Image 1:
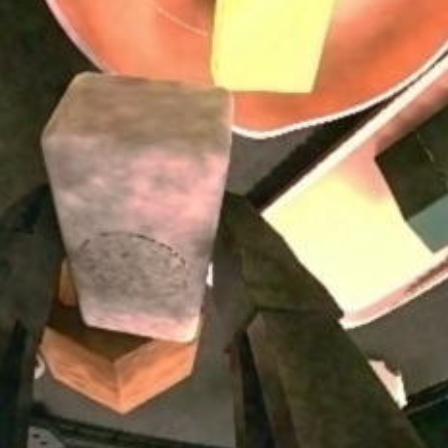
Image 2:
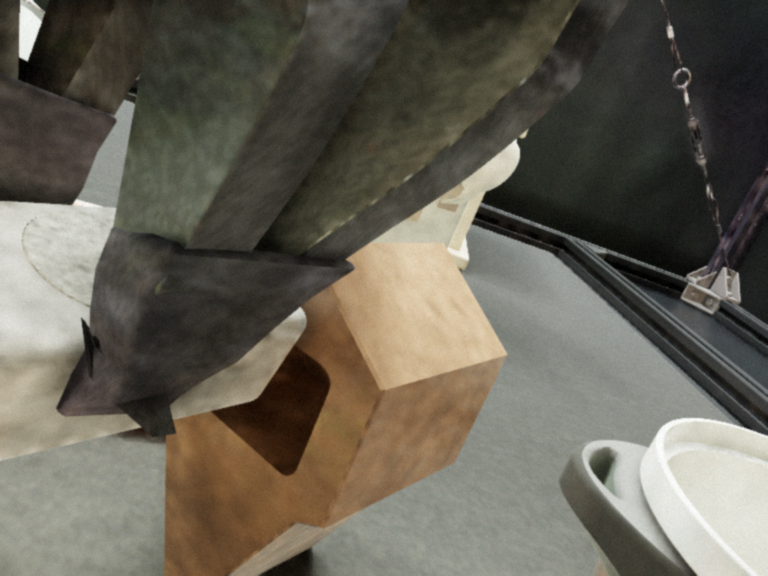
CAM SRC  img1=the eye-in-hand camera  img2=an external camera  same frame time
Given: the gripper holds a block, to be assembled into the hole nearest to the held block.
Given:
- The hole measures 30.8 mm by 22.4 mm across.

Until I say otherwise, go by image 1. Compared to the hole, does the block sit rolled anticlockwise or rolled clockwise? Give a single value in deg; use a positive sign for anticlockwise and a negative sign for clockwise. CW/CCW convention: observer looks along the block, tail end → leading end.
-13
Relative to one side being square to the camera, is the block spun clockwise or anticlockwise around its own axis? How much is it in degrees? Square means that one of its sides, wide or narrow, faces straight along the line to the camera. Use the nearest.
12° clockwise
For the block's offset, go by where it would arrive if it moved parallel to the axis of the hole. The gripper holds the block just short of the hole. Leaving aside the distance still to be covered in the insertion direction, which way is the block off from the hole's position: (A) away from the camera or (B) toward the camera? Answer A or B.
B
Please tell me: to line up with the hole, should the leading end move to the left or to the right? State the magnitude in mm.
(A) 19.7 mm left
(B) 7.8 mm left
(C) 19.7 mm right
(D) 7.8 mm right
B
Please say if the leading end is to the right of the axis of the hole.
Yes
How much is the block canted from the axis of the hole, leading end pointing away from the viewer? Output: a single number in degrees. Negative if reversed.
0
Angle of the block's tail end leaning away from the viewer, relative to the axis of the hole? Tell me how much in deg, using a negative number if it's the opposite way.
0
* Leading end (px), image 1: x=144, y=303
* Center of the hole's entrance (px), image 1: x=114, y=271
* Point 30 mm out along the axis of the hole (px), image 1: x=106, y=199
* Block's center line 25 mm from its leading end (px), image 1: x=143, y=248
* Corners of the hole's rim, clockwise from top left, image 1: x=63, y=241, x=165, y=238, x=170, y=302, x=58, y=306
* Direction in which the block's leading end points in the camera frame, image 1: [0.01, 0.61, 0.79]
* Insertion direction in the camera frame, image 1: [0.01, 0.62, 0.79]
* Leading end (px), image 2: x=240, y=305
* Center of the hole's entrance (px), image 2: x=254, y=382
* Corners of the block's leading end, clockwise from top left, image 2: x=222, y=210, x=316, y=319, x=259, y=402, x=175, y=294
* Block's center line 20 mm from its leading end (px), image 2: x=149, y=313
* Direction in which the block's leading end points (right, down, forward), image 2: [0.56, -0.04, 0.83]
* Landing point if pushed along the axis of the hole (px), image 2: x=244, y=305
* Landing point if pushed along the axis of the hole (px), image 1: x=144, y=305
